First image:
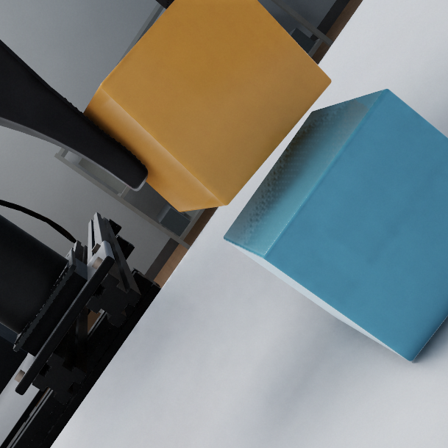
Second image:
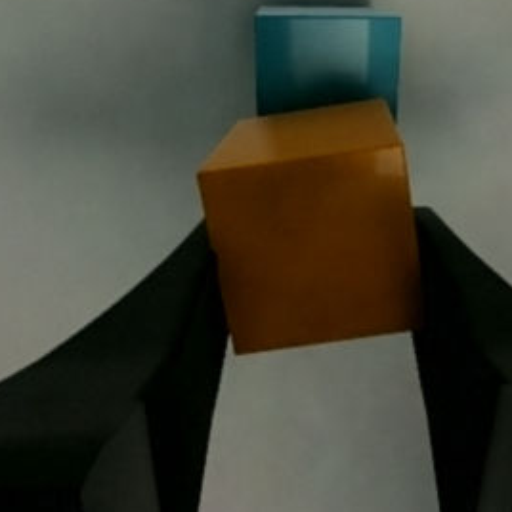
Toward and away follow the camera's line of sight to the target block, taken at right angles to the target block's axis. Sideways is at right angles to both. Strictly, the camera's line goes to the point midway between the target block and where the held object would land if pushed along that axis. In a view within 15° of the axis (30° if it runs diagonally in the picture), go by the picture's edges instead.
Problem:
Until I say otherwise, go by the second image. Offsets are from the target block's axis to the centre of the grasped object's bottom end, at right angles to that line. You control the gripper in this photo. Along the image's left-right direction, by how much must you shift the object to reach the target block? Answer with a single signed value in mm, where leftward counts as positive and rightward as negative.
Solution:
-9 mm

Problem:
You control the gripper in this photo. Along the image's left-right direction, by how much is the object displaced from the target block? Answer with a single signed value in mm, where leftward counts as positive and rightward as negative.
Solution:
+9 mm

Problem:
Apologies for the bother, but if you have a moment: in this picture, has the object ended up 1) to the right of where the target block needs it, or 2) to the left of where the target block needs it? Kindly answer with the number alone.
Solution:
2

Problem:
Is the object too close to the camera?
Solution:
No.

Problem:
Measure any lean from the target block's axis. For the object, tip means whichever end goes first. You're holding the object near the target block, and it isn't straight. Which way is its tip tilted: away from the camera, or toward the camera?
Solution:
away

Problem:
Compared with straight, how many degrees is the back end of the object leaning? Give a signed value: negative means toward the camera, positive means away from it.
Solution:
-4°

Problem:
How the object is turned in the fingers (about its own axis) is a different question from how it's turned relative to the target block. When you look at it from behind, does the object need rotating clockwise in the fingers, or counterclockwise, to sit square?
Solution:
clockwise

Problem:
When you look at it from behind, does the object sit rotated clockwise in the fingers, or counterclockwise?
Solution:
counterclockwise

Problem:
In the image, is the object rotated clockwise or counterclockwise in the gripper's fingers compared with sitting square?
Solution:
counterclockwise

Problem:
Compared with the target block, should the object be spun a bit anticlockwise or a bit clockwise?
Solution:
clockwise

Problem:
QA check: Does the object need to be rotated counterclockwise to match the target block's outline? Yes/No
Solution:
No

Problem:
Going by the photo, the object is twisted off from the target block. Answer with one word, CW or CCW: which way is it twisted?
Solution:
CCW

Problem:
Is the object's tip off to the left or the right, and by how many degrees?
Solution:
The right, 7°
